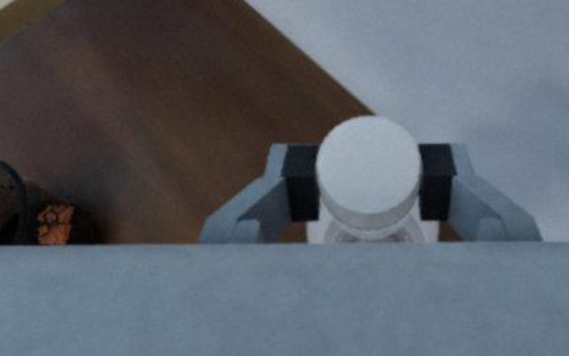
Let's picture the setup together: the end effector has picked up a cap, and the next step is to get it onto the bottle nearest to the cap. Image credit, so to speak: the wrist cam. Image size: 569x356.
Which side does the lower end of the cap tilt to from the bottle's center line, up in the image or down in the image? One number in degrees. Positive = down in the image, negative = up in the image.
1.1
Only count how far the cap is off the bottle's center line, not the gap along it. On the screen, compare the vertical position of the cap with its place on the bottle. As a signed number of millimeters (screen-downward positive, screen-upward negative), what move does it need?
-4.4 mm
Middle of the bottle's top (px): (370, 193)
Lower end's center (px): (369, 181)
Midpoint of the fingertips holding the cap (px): (368, 157)
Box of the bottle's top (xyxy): [326, 151, 414, 238]
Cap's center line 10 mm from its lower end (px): (368, 171)
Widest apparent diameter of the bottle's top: 88 px
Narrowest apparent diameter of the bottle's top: 85 px
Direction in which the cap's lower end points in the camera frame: [0.01, 0.46, 0.89]
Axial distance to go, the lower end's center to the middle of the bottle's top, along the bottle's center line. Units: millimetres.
Can't tell exactly when looking along the axis: probably 25 to 45 mm. A side view would settle it.
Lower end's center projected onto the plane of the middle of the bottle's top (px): (370, 204)
